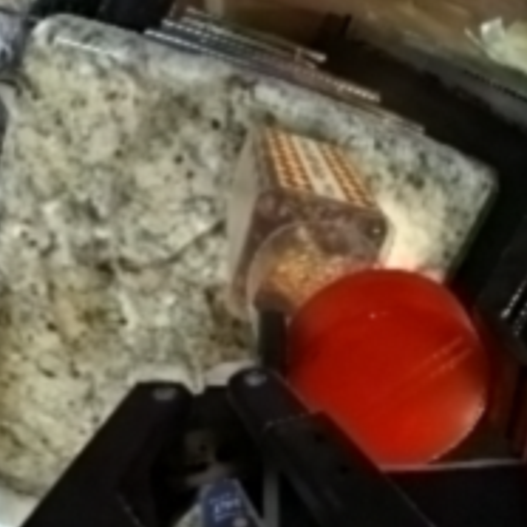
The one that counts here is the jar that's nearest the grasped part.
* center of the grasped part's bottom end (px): [377, 356]
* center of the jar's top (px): [324, 314]
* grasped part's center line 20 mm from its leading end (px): [389, 397]
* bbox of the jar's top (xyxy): [250, 248, 395, 372]
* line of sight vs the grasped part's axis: 34°
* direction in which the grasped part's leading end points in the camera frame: [-0.04, -0.45, 0.89]
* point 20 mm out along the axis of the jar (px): [334, 347]
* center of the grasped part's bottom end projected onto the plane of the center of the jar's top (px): [352, 293]

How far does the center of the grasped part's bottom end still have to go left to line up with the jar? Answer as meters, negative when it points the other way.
0.011

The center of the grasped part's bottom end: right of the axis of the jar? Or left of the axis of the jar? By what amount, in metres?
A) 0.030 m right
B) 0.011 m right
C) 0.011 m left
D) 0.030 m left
B

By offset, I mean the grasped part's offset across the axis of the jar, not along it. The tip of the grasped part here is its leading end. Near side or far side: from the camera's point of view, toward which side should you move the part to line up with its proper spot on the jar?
Far side

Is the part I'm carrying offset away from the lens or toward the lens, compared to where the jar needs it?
It's offset toward the lens.
